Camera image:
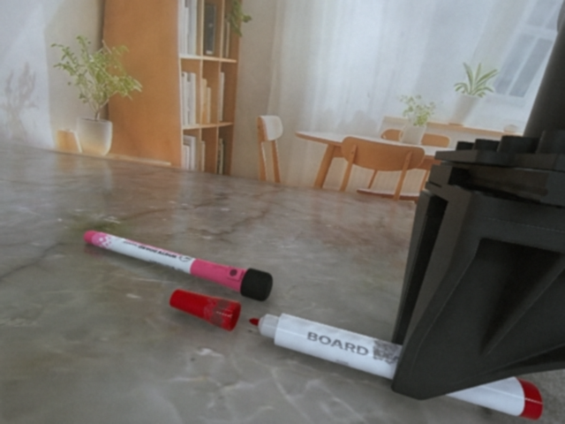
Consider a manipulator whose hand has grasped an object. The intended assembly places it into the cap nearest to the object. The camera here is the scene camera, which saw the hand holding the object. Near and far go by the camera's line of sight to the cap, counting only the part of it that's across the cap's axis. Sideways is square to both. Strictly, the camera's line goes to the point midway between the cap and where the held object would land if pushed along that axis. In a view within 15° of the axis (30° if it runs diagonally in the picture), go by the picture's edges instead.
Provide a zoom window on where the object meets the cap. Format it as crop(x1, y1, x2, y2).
crop(200, 270, 310, 380)
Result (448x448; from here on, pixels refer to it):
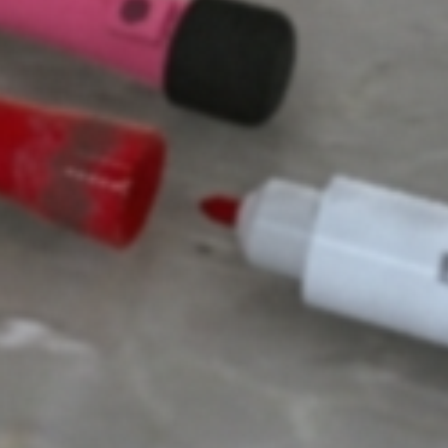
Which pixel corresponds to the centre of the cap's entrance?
(142,190)
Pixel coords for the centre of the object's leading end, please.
(198,203)
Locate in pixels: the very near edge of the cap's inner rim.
(127,186)
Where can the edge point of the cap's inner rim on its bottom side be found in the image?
(123,247)
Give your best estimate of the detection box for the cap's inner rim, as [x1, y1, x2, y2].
[118, 136, 165, 247]
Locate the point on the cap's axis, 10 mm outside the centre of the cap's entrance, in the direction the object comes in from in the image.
(221,216)
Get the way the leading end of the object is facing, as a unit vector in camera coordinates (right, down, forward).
[-0.96, -0.18, 0.22]
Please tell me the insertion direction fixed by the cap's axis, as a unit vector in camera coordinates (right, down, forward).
[-0.95, -0.21, 0.23]
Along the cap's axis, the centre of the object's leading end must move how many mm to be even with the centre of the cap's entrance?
6.8 mm
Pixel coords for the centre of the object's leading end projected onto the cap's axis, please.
(196,208)
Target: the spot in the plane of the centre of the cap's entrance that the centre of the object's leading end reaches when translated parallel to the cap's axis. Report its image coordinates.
(145,186)
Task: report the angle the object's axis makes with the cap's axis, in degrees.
2°
